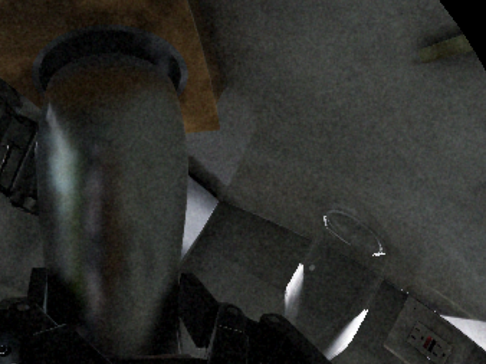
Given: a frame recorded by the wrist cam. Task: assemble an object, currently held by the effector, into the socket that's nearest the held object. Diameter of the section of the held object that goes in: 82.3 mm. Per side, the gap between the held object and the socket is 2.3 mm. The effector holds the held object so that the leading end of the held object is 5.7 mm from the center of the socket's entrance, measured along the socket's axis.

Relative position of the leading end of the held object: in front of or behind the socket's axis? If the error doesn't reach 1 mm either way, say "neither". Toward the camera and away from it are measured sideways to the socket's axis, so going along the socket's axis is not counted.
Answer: behind
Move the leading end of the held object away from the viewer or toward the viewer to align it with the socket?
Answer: toward
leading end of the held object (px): (110, 92)
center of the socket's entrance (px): (109, 79)
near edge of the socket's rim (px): (107, 30)
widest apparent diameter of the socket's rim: 142 px
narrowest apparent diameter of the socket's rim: 85 px
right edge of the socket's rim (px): (179, 82)
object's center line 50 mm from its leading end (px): (112, 161)
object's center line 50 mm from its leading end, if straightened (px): (112, 161)
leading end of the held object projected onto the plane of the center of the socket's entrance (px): (110, 85)
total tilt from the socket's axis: 0 degrees
